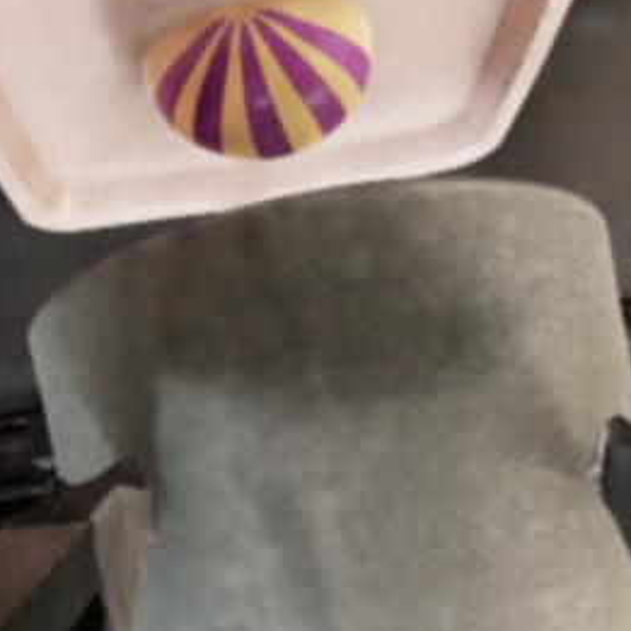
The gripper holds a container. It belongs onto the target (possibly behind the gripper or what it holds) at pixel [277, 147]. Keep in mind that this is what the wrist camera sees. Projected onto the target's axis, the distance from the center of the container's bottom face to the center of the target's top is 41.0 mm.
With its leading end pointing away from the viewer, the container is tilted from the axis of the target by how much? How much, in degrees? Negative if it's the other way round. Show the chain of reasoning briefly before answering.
If it were straight, the container would be seen about 72° from end-on
It's seen about 74° from end-on
Its rear end leans 74 - 72 = 2° away from the viewer, so its leading end points toward the viewer
So: -2
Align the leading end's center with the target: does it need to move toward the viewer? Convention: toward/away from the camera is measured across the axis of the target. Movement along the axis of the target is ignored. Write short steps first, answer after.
Leading end at (323, 294), target at (277, 147)
Gap along the axis ≈ 41.0 mm
Pushed straight on, it lands at (288, 127)
Its miss has a component of 17.2 px toward the viewer
Scale that way ≈ 1.93 px/mm
Offset = 17.2 / 1.93 = 8.9 mm
So: No
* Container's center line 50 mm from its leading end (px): (368, 525)
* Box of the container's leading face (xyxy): [31, 169, 602, 373]
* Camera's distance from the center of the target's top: 23.7 cm
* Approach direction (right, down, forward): [-0.19, -0.96, 0.23]
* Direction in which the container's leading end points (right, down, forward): [-0.18, -0.96, 0.21]
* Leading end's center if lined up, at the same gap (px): (310, 309)
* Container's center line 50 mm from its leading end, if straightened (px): (369, 524)
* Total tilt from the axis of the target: 1°
